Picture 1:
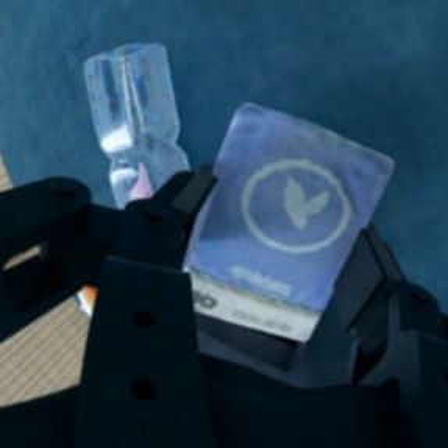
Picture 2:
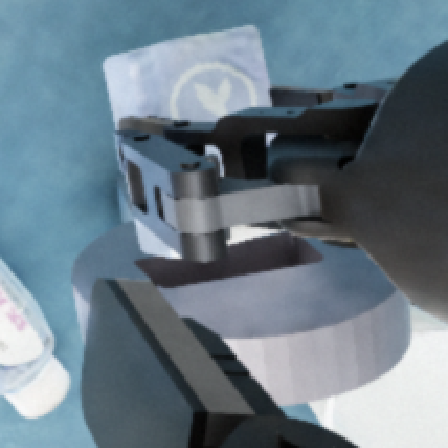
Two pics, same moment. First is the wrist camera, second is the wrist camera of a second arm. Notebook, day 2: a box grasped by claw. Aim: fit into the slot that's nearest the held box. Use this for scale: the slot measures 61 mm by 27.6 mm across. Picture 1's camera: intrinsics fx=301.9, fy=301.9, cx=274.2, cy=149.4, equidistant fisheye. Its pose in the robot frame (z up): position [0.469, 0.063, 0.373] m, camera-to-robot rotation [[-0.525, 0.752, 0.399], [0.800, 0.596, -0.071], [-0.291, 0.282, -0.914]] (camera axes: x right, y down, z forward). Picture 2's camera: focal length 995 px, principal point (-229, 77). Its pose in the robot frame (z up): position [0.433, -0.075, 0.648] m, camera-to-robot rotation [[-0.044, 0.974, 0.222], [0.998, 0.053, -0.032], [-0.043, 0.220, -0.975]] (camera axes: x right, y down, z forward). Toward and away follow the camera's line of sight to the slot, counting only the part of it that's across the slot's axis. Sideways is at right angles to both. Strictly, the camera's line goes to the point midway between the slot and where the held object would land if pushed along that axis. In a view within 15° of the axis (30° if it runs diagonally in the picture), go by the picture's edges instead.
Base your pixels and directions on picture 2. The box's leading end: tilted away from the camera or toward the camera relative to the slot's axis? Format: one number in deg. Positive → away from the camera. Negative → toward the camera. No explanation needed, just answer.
-15
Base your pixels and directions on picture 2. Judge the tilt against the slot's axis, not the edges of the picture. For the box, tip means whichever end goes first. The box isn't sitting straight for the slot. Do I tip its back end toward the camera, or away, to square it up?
Toward
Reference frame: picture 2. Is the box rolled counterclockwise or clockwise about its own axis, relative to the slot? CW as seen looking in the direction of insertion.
counterclockwise
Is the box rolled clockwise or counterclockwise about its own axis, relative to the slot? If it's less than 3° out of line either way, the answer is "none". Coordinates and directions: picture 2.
counterclockwise
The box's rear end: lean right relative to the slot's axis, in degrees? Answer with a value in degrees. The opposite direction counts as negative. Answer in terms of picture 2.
-6
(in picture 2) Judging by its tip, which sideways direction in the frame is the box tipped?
Right
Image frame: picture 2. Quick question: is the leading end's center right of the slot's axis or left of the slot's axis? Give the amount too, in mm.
right, 0.2 mm
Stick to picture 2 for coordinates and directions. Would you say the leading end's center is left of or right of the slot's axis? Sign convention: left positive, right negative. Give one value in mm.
-0.2
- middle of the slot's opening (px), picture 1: (236, 320)
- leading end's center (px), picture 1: (240, 311)
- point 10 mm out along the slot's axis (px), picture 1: (242, 306)
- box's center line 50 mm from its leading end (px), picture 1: (288, 199)
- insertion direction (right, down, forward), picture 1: [-0.30, 0.88, 0.37]
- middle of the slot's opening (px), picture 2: (227, 260)
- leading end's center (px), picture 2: (225, 242)
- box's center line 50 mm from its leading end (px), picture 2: (193, 109)
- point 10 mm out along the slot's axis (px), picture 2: (223, 235)
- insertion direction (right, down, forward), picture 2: [0.22, 0.95, 0.21]
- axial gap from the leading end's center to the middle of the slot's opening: 7.3 mm
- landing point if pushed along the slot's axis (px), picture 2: (227, 261)
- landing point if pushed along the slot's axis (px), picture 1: (236, 320)
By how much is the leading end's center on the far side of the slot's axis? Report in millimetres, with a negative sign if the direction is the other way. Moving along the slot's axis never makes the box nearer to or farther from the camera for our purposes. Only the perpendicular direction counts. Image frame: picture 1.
-0.4
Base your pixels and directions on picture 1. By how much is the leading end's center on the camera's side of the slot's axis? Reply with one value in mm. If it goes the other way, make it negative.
+0.4
